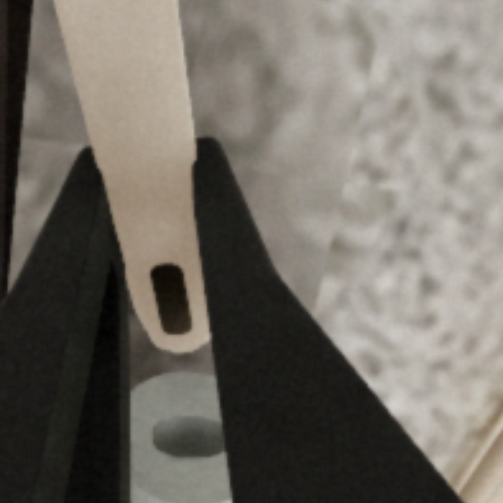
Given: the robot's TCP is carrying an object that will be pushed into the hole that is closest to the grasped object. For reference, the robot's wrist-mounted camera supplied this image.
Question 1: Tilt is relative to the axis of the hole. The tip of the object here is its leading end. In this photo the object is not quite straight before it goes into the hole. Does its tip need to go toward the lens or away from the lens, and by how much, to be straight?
Toward the lens, 4°
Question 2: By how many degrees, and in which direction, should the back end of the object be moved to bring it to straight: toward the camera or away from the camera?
4°, away from the camera
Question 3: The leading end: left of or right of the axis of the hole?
left
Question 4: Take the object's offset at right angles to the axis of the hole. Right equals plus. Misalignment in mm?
-5.1 mm
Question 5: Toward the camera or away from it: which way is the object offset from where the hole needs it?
Away
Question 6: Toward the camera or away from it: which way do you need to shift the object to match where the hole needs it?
Toward
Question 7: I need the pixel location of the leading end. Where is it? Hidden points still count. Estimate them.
(183, 344)
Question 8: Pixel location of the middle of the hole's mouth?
(190, 436)
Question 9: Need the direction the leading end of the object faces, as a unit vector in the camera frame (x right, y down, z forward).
[0.04, 0.51, 0.86]
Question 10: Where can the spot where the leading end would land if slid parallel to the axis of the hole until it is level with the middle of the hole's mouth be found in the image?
(164, 422)
